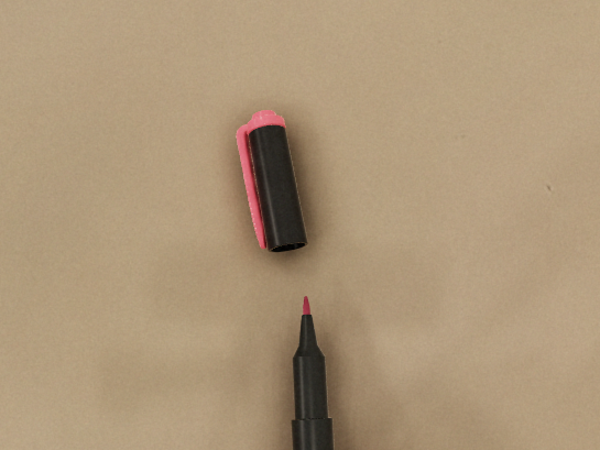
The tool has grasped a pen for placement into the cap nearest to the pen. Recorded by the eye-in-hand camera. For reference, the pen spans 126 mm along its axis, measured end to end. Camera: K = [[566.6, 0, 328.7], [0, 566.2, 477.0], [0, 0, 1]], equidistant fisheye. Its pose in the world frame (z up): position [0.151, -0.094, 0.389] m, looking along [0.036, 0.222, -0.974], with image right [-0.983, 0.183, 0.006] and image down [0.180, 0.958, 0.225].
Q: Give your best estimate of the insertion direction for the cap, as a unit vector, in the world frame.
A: [-0.01, -1.00, 0.00]
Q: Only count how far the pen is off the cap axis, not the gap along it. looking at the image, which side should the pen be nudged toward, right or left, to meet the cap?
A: left
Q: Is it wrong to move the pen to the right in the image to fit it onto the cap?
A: Yes
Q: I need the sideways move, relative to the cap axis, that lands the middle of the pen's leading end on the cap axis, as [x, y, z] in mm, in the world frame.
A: [2.3, 0.0, -3.1]
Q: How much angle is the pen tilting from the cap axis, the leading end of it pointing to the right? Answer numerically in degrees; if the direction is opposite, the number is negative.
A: 7.5
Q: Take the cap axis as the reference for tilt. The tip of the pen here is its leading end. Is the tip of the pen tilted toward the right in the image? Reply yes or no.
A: yes
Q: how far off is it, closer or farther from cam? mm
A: closer, 3.2 mm
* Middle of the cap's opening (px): [288, 247]
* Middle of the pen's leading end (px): [305, 295]
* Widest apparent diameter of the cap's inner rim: 34 px
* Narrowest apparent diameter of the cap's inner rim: 6 px
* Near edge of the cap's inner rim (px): [287, 244]
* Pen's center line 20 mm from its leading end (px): [309, 374]
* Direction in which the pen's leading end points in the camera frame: [-0.05, -0.99, -0.12]
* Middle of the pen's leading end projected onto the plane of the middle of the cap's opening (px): [296, 243]
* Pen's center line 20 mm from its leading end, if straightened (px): [320, 373]
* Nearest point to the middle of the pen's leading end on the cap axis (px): [297, 298]
